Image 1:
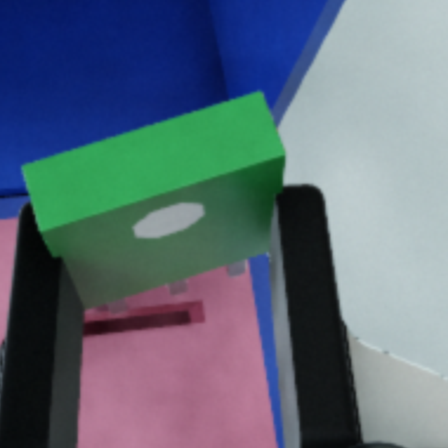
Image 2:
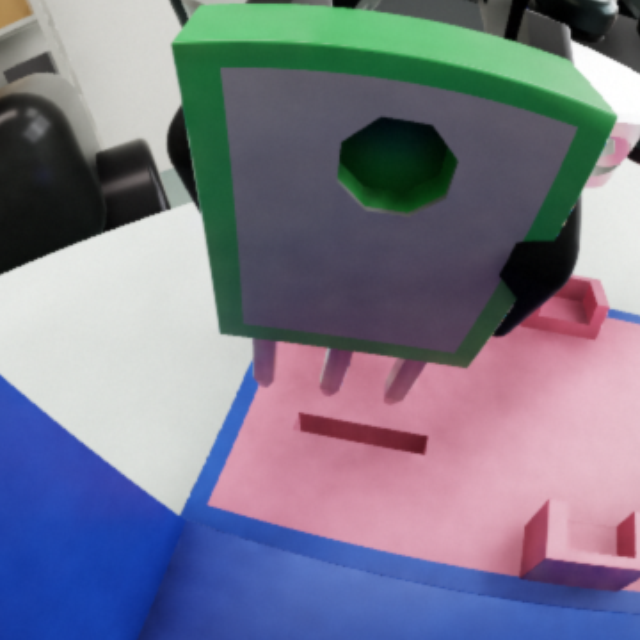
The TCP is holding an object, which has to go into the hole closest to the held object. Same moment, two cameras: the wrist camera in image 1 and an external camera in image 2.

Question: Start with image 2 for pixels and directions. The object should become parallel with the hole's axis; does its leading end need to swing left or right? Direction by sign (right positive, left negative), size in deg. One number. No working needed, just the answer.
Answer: 10
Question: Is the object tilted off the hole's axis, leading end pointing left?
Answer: yes
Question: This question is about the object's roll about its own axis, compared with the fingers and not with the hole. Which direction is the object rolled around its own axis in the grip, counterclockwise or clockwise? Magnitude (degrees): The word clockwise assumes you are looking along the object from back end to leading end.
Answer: counterclockwise, 16°
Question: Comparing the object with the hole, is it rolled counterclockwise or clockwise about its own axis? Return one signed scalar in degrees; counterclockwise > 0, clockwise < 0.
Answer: 9
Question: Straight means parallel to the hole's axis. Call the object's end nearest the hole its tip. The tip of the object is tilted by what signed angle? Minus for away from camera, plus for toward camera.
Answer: -12°
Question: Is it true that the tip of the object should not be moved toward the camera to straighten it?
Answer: No
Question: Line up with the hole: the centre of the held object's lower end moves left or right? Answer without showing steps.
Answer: right
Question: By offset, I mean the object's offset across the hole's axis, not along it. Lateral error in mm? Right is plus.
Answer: -5.8 mm
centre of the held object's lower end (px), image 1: (177, 292)
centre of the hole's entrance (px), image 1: (136, 319)
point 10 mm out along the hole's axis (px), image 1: (145, 311)
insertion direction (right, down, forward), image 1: [-0.15, 0.22, 0.96]
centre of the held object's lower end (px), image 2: (327, 392)
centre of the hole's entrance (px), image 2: (360, 433)
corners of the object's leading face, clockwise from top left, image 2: (260, 378), (393, 396), (392, 407), (258, 388)
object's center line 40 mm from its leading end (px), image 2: (381, 186)
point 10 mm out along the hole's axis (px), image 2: (362, 399)
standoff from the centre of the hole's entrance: 13.1 mm
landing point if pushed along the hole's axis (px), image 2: (328, 438)
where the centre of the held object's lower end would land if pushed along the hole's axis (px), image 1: (164, 303)
